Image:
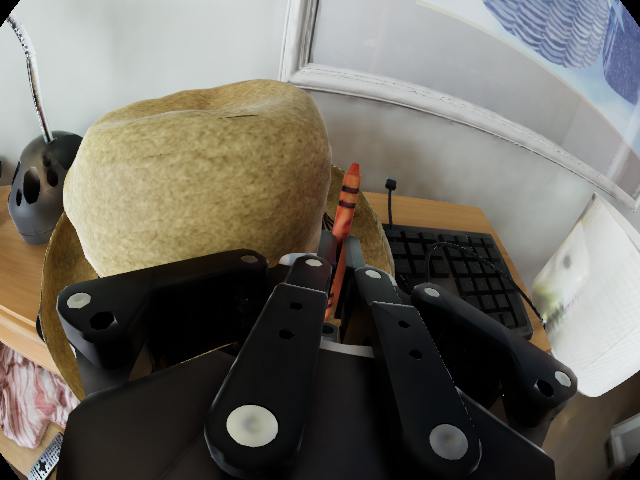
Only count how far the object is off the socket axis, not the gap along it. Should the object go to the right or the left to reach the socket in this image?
The right
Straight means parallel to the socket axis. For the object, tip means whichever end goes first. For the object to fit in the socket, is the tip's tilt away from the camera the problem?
Yes
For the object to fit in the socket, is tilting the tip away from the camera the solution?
No
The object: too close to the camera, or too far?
Too close
